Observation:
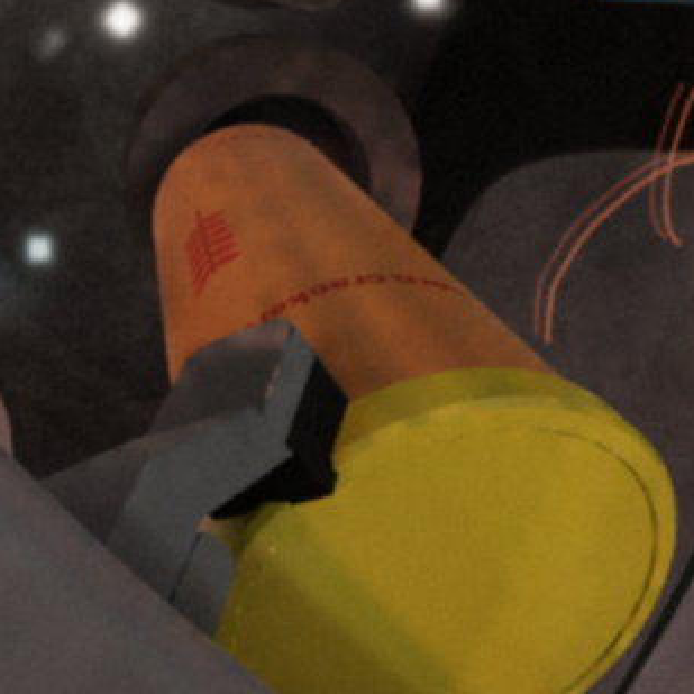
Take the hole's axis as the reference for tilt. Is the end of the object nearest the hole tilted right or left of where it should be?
right
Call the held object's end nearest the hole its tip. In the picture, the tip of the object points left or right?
right
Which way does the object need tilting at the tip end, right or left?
Left
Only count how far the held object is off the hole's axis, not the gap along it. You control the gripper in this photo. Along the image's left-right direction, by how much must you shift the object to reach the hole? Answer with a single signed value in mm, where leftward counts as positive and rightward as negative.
-13.9 mm
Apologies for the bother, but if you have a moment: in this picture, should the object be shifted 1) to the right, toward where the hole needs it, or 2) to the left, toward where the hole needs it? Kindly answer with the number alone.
1
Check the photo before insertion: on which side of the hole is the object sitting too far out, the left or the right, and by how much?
The left, 13.9 mm
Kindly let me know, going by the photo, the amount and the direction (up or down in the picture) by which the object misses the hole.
Down, 5.7 mm
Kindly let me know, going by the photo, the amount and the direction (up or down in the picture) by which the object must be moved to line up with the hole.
Up, 5.7 mm
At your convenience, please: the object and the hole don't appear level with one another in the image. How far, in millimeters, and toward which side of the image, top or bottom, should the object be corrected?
Toward the top, 5.7 mm
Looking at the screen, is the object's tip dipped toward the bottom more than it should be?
No
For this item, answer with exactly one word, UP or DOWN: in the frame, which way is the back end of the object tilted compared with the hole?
DOWN
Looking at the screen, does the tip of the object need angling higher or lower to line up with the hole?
Lower
